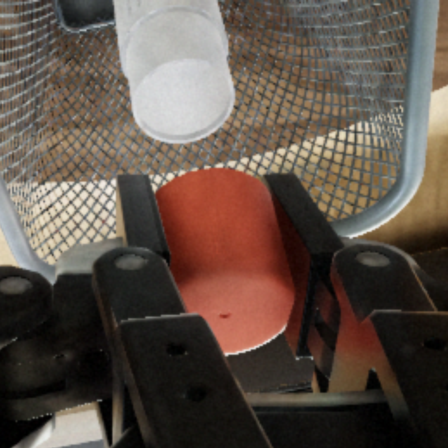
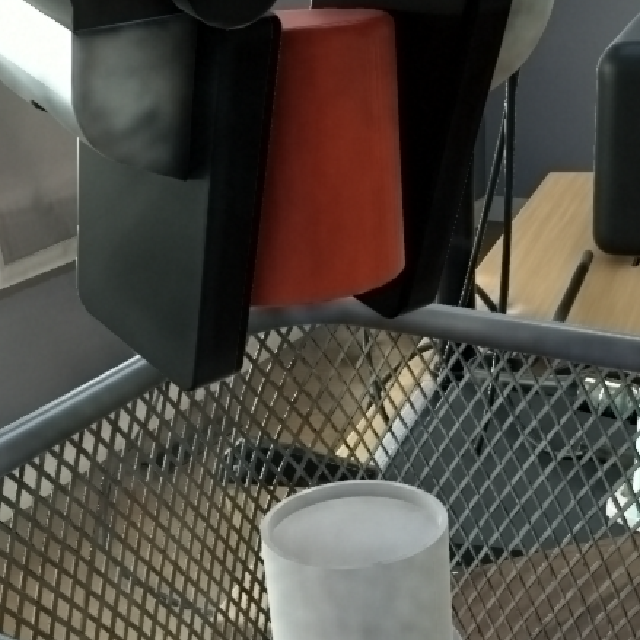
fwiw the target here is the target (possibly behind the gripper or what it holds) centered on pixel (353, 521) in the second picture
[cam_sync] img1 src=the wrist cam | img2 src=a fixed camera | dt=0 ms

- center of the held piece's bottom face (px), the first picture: (207, 216)
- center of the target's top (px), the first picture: (183, 103)
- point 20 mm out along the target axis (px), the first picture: (194, 161)
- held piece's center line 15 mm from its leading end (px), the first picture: (217, 270)
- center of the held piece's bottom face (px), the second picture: (285, 272)
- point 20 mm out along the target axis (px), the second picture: (341, 367)
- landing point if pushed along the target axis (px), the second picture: (310, 512)
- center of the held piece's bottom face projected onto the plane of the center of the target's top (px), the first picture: (189, 124)

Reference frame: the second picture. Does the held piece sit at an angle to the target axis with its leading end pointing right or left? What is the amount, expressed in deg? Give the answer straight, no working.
0.9° left

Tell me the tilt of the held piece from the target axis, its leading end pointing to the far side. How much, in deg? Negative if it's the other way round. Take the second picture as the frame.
-0.3

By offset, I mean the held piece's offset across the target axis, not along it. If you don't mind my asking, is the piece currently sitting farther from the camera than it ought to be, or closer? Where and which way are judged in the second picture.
farther

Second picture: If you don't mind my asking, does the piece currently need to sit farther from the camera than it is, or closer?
closer

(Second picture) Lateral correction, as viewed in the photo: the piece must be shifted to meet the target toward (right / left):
Right

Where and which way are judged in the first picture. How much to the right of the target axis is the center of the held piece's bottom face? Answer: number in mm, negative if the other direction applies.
0.4

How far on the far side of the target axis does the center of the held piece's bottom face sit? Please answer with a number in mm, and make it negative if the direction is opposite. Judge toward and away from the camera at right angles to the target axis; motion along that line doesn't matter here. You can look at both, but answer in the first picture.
6.2

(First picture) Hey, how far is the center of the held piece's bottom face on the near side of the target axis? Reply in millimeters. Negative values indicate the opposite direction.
-6.2
